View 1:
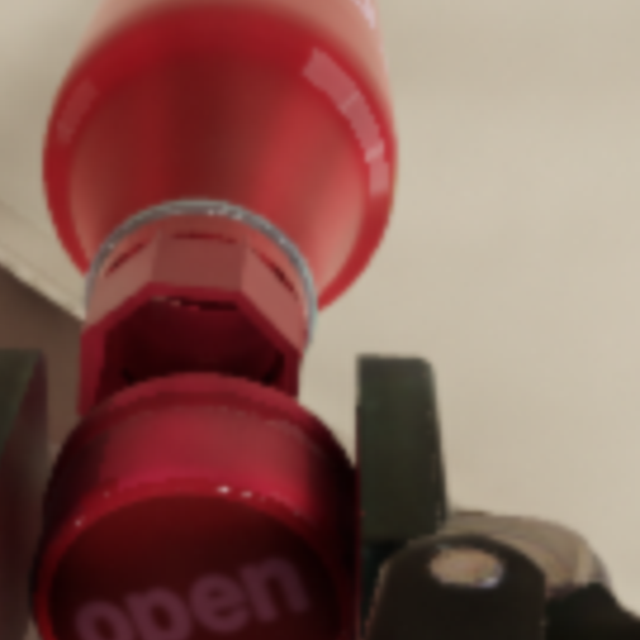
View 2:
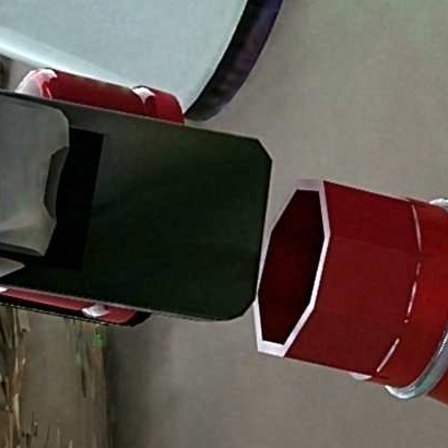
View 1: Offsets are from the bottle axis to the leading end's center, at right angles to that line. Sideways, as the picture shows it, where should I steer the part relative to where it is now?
Further left
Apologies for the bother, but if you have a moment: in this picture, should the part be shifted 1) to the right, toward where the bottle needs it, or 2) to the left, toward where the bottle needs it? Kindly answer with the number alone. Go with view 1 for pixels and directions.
2
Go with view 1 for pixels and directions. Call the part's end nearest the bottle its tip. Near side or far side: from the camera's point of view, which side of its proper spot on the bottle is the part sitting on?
Far side
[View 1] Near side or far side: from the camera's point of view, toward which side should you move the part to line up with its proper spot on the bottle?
Near side
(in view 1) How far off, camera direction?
3 mm too far from the camera.
